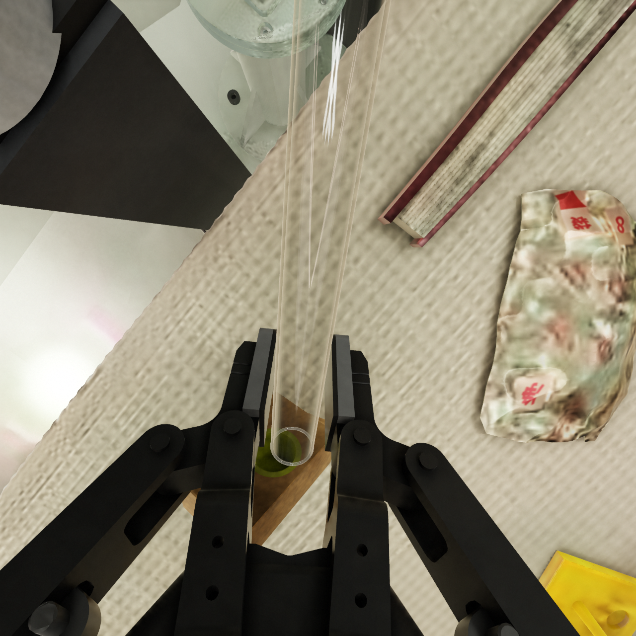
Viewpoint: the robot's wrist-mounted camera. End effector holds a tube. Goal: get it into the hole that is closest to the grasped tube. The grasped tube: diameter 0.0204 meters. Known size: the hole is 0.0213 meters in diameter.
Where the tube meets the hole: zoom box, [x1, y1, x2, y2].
[210, 330, 400, 520]
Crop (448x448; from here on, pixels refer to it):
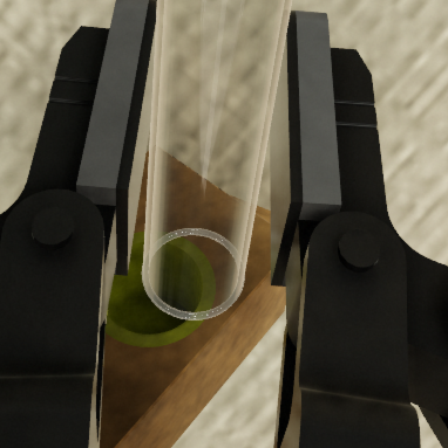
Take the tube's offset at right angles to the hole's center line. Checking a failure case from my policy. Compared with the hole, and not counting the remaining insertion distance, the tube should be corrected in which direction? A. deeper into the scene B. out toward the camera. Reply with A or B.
A
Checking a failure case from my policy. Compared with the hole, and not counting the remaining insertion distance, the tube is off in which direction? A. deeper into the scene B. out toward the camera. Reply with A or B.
B
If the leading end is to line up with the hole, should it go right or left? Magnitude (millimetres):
Left, 8.4 mm
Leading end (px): (193, 274)
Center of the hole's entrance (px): (150, 285)
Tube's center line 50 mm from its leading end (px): (213, 97)
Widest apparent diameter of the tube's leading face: 103 px
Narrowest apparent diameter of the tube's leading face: 90 px
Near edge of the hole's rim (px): (147, 334)
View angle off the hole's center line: 32 deg
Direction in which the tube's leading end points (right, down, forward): [-0.11, 0.79, 0.61]
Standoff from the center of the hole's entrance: 8.2 mm
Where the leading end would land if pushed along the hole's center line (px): (191, 297)
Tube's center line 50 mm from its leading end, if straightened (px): (207, 99)
